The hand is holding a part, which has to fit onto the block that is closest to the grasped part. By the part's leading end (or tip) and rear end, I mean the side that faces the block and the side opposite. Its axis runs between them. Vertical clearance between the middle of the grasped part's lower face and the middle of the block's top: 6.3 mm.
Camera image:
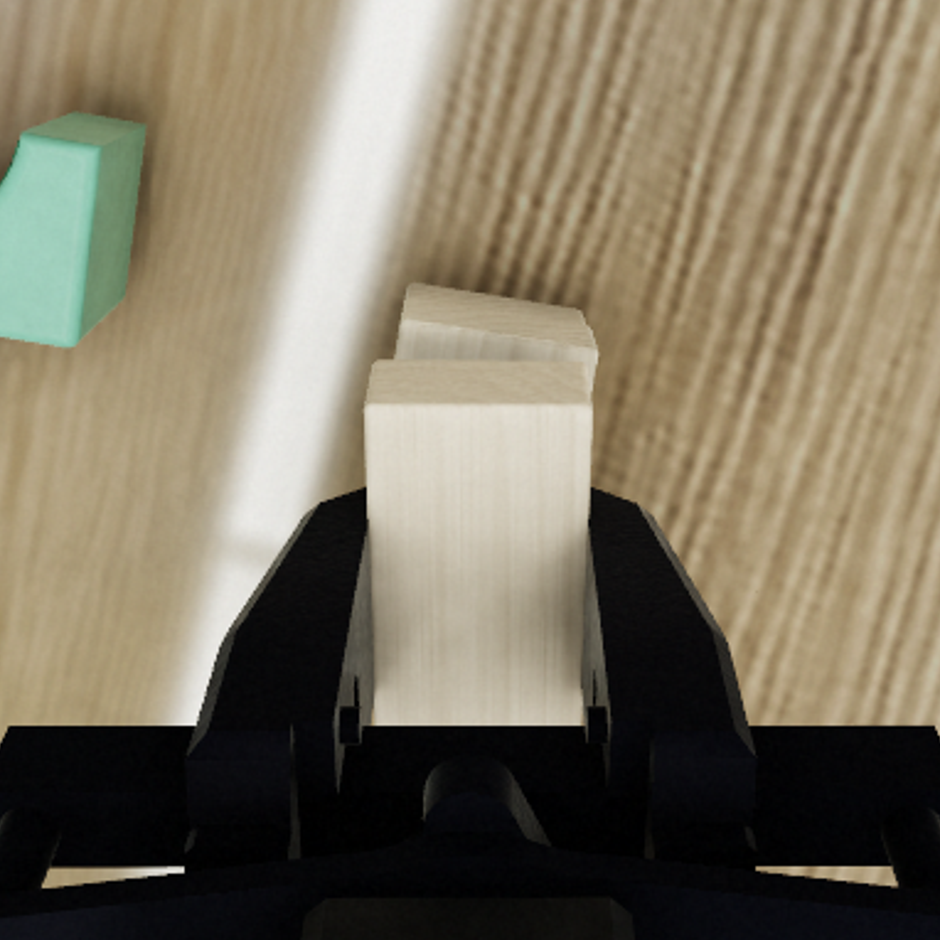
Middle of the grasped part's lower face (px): [479, 548]
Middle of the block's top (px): [467, 528]
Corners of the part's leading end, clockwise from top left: [372, 356], [587, 358], [575, 718], [383, 717]
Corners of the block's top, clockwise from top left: [398, 316], [603, 348], [531, 725], [339, 699]
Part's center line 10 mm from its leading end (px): [478, 590]
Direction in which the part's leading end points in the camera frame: [-0.01, -0.39, 0.92]
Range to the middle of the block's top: 20.1 cm
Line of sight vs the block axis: 23°
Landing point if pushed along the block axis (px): [479, 530]
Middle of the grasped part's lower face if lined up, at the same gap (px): [467, 546]
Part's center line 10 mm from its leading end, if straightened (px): [479, 579]

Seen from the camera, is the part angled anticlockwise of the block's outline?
Yes

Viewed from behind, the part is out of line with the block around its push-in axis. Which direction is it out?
Counterclockwise

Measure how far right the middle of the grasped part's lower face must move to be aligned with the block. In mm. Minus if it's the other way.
-1.7

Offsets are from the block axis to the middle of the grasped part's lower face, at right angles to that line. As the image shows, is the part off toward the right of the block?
Yes

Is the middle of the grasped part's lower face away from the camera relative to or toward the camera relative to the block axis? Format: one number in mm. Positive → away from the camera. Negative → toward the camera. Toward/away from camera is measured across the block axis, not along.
0.2

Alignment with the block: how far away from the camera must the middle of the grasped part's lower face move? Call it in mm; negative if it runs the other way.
-0.2

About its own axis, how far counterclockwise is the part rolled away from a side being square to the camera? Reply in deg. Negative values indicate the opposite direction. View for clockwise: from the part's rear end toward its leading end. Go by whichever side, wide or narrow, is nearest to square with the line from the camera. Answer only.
1

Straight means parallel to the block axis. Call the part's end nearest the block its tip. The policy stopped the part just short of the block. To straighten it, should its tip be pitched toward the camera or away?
Its tip should be pitched away from the camera.

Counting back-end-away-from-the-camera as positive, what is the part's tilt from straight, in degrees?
9 degrees
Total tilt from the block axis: 9°
